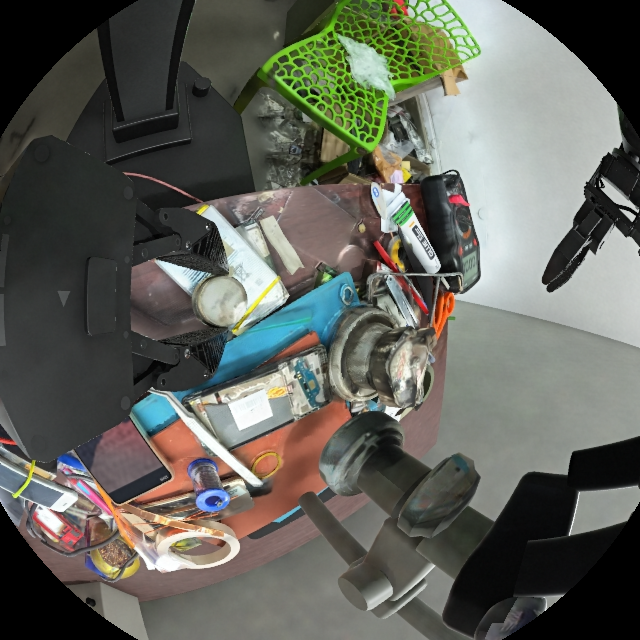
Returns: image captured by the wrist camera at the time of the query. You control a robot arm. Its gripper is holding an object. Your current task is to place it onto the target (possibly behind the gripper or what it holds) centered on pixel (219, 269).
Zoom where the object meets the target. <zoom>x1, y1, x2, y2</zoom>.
<zoom>70, 120, 350, 400</zoom>
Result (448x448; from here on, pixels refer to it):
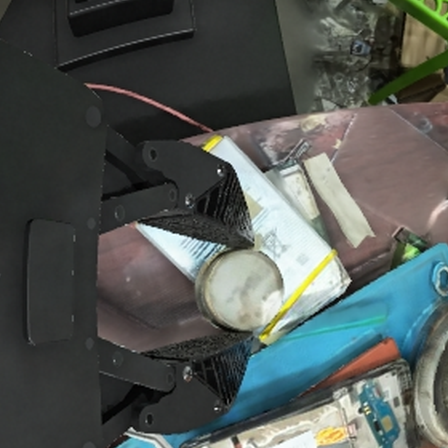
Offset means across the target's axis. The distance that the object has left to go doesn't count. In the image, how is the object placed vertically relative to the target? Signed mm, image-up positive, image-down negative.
-24.9 mm
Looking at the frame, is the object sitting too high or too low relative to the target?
Too low
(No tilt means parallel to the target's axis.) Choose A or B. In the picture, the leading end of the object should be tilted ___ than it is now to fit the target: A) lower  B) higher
B
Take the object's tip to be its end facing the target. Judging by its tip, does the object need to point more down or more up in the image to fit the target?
up
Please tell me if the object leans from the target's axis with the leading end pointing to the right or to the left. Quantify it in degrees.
8 degrees left
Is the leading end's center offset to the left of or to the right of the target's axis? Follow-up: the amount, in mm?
6.4 mm left
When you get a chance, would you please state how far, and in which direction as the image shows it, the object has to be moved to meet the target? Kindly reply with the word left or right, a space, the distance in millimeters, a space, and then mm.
right 6.4 mm
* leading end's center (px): (234, 289)
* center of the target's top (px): (239, 238)
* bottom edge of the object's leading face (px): (240, 331)
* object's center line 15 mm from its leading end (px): (243, 289)
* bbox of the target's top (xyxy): [134, 132, 336, 340]
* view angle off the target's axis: 10 degrees
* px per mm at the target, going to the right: 1.8
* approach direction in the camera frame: [-0.53, -0.22, 0.82]
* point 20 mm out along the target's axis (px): (246, 240)
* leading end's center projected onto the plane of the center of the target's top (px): (231, 286)
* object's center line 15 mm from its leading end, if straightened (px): (239, 294)
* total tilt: 11 degrees
